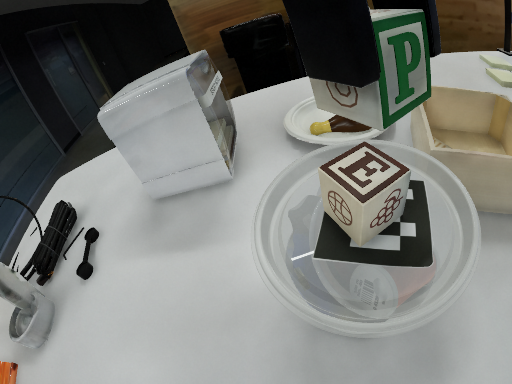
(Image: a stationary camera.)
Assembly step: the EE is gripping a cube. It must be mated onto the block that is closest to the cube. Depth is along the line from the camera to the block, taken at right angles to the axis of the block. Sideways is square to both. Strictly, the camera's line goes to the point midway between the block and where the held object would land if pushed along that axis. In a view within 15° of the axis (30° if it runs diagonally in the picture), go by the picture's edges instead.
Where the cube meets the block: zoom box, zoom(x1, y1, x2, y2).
zoom(230, 50, 470, 290)
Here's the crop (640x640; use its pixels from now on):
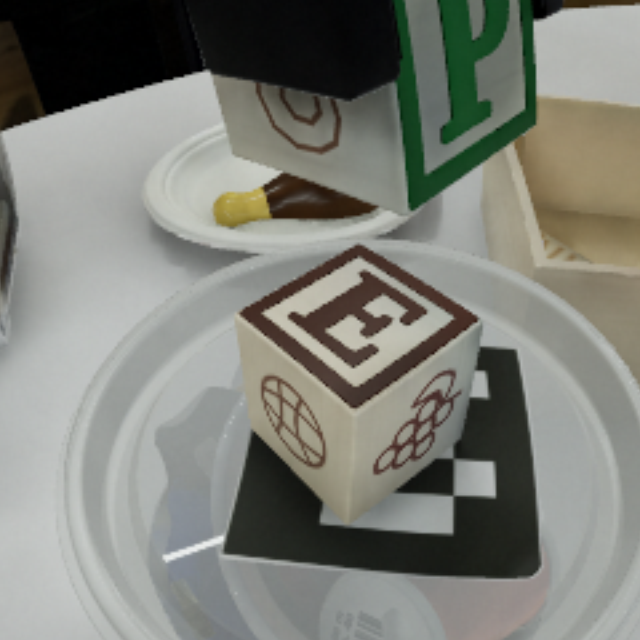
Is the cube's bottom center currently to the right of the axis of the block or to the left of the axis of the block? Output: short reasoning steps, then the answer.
Bottom at (386, 137), block at (358, 313)
Gap along the axis ≈ 31.2 mm
Pushed straight on, it lands at (386, 323)
Its miss has a component of 28.2 px to the right
Scale that way ≈ 6.24 px/mm
Offset = 28.2 / 6.24 = 4.5 mm
So: right
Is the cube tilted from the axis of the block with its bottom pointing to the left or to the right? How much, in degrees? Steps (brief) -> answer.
Bottom at (386, 137)
10 mm back along its center line: (375, 63)
If it were straight, that would be at (381, 63)
The difference has a component of 5.8 px to the left
At about 8.13 px/mm, that's 5.8 / 8.13 = 0.7 mm
Its back end leans asin(0.7 / 10) = 4° that way, so its bottom points to the right
So: 4° right
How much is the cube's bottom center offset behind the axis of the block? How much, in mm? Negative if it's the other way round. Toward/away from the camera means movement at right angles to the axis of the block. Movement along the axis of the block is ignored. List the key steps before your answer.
Bottom at (386, 137), block at (358, 313)
Gap along the axis ≈ 31.2 mm
Pushed straight on, it lands at (386, 323)
Its miss has a component of 9.0 px toward the viewer
Scale that way ≈ 4.19 px/mm
Offset = 9.0 / 4.19 = 2.1 mm
So: -2.1
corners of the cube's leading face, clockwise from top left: (229, 156), (370, 84), (540, 127), (408, 221)
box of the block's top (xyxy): [230, 238, 487, 415]
